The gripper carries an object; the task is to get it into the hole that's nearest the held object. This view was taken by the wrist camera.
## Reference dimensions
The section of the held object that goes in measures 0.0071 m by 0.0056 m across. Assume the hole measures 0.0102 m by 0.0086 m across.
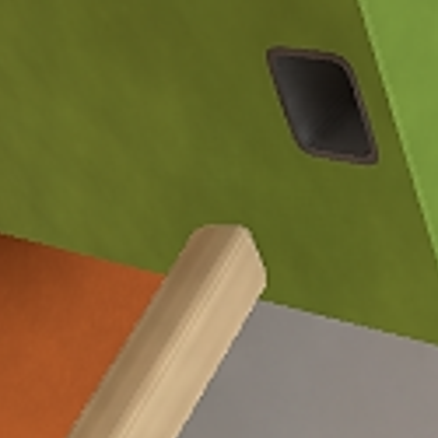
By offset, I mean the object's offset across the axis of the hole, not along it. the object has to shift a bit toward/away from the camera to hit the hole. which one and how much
toward, 4.2 mm
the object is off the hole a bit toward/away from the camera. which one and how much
away, 4.2 mm
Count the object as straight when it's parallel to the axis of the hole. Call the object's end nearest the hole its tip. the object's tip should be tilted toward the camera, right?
yes
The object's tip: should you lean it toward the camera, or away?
toward
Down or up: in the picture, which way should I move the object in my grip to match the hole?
up
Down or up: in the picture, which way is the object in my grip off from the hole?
down
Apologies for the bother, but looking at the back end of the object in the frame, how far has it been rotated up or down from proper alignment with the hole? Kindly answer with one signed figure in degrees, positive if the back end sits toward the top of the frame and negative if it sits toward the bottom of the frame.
-11°
